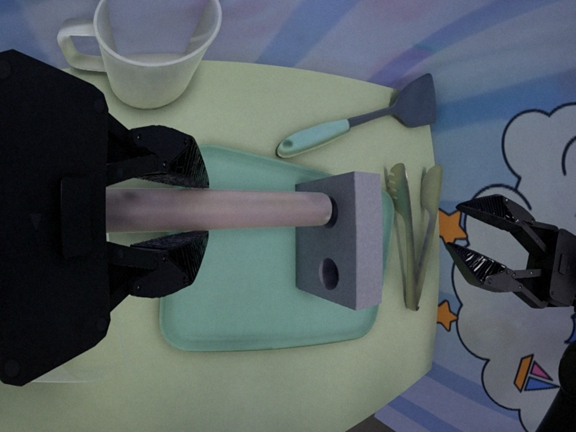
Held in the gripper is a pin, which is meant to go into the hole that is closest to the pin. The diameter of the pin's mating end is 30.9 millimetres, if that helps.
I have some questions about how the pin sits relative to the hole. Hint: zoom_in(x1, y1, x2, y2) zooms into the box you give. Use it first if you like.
zoom_in(210, 100, 400, 290)
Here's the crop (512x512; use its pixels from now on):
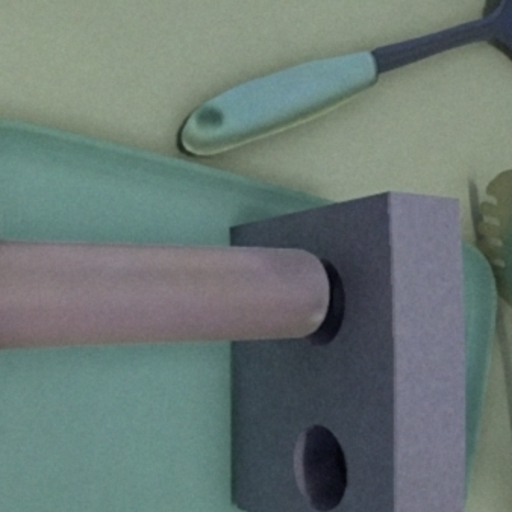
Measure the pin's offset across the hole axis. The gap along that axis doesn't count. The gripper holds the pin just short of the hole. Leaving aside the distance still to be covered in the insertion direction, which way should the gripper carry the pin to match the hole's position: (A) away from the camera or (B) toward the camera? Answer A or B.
A
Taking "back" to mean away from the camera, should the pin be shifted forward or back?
back
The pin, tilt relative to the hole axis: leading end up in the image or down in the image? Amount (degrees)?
0 degrees
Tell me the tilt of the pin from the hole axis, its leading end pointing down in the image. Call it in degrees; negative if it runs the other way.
0
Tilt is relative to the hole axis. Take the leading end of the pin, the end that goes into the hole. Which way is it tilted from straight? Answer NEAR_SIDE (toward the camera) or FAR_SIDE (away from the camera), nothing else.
FAR_SIDE
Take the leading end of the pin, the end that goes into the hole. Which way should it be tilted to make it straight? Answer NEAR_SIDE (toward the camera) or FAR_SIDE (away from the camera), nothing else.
NEAR_SIDE
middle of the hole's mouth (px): [315, 301]
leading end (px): [302, 293]
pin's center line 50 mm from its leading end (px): [176, 293]
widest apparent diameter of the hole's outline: 91 px
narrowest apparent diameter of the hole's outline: 55 px
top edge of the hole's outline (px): [315, 255]
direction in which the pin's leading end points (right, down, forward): [0.84, -0.02, 0.54]
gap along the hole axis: 13.7 mm
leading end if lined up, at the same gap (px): [284, 302]
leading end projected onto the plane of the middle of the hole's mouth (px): [334, 293]
